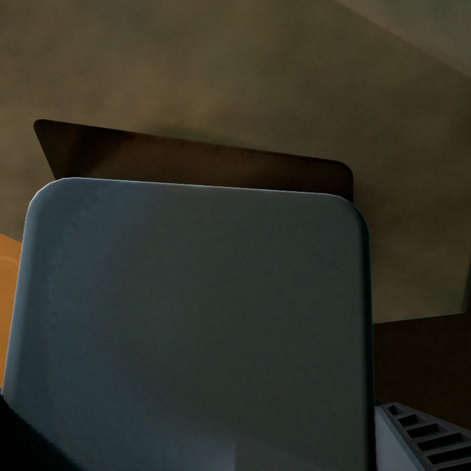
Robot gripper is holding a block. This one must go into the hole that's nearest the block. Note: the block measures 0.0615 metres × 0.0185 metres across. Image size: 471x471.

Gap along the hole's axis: 10.5 mm

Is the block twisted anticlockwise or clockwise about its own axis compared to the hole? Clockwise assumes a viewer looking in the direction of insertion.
Clockwise

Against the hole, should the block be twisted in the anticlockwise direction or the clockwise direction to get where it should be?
anticlockwise
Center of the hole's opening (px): (192,178)

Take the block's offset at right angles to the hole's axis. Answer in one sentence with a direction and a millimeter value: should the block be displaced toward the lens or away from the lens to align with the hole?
It should be displaced 8.5 mm away from the lens.

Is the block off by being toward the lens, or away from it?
Toward the lens, 8.5 mm.
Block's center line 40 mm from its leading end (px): (190,413)

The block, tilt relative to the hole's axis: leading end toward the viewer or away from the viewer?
Toward

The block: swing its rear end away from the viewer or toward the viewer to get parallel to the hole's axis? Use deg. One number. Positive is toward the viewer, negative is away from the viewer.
9
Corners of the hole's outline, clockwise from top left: (28,117), (353,163), (353,237), (60,190)
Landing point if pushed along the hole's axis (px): (217,160)
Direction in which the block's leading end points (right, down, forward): [0.02, -0.92, 0.39]
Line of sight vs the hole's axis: 54°

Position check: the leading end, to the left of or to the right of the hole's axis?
Right

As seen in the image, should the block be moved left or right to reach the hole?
Left
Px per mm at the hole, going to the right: 4.9
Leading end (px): (201,201)
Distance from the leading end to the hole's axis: 9.1 mm
